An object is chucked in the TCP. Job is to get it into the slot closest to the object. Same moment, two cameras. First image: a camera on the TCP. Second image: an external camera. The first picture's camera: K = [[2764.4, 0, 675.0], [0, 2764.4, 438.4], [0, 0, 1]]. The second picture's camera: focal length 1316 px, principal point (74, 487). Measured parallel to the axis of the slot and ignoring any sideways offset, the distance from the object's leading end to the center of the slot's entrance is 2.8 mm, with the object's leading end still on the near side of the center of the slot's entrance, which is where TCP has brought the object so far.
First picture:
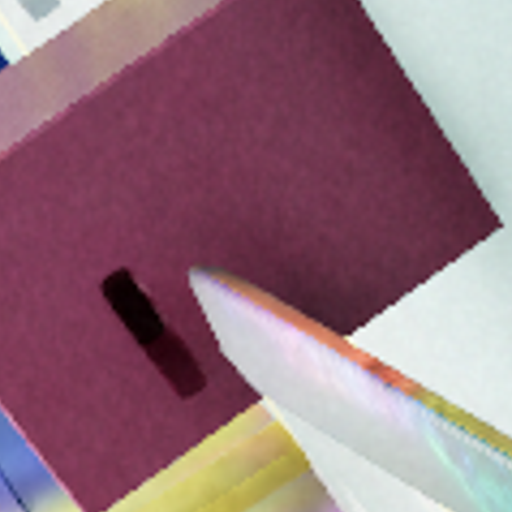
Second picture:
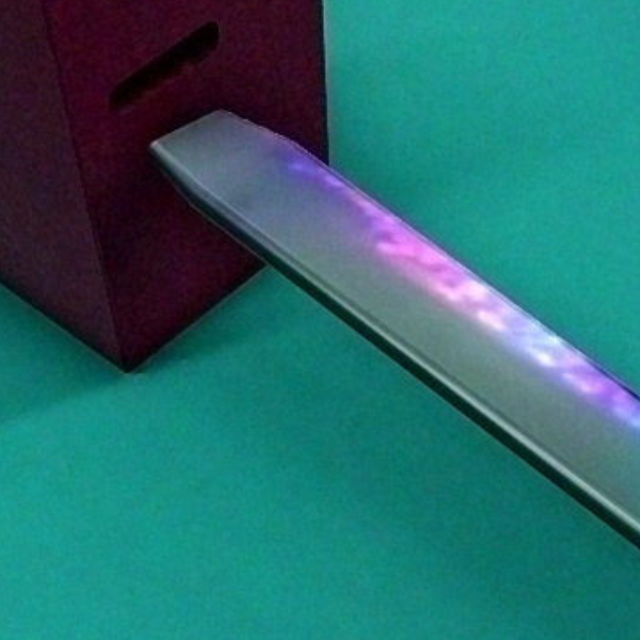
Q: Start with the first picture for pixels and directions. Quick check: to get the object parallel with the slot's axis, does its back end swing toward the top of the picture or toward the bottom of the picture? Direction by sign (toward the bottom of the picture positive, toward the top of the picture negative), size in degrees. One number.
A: 1
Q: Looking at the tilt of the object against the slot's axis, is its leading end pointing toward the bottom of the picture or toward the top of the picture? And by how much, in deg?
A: down, 1°
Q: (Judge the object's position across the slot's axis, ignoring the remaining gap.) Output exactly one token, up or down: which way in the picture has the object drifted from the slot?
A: up
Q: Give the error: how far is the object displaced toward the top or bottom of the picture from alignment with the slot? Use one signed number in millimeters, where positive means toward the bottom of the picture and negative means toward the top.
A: -2.3 mm
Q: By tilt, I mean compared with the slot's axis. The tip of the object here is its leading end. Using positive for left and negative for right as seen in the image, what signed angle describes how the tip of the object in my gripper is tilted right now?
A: 7°
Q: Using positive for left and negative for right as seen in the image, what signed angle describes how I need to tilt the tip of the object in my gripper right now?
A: -7°
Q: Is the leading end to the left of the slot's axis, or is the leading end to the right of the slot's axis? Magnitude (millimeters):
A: right, 5.1 mm
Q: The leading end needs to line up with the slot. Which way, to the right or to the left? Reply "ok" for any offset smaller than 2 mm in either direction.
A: left
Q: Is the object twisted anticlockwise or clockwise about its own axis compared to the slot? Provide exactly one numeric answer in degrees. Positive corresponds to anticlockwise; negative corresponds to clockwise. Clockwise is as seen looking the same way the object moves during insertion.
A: -9
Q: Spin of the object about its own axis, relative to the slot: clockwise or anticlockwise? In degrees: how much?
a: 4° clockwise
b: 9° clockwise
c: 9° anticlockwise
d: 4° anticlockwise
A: b
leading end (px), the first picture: (214, 312)
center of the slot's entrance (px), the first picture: (155, 333)
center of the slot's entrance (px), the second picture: (164, 69)
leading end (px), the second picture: (186, 132)
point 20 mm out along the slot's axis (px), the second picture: (322, 149)
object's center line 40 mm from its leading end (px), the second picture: (506, 372)
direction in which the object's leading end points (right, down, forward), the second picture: [-0.62, -0.62, 0.48]
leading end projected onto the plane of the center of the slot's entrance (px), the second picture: (166, 121)
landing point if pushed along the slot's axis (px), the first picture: (208, 305)
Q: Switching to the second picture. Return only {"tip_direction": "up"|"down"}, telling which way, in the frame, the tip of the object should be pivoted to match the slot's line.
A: {"tip_direction": "down"}
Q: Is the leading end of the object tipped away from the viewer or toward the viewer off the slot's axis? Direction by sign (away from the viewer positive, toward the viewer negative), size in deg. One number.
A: -3
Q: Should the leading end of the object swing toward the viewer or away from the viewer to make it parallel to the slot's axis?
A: away
